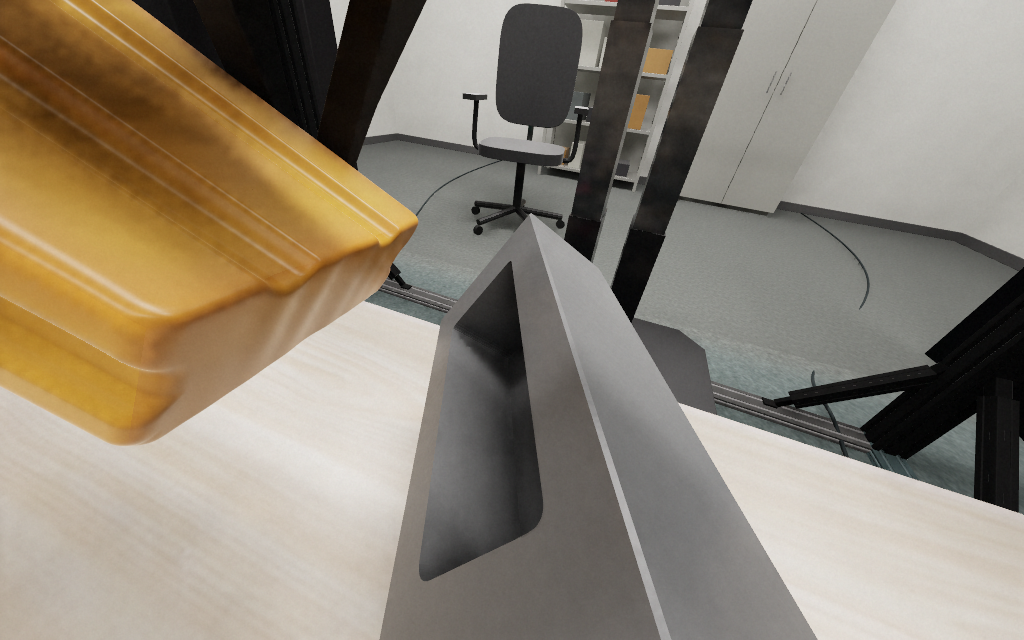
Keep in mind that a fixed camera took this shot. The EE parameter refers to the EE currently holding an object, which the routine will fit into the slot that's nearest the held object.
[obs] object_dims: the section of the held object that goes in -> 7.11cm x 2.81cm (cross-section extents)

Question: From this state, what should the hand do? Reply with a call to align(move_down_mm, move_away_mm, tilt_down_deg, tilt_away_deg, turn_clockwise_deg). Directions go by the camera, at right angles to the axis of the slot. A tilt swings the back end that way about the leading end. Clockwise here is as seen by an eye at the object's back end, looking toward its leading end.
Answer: align(1.0, -4.1, 8, -14, 1)
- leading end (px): (332, 300)
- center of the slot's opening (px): (477, 377)
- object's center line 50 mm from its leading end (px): (98, 143)
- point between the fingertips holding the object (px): (191, 234)
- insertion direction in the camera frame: [0.77, 0.48, 0.41]
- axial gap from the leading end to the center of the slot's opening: 36.3 mm
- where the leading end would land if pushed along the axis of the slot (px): (473, 371)
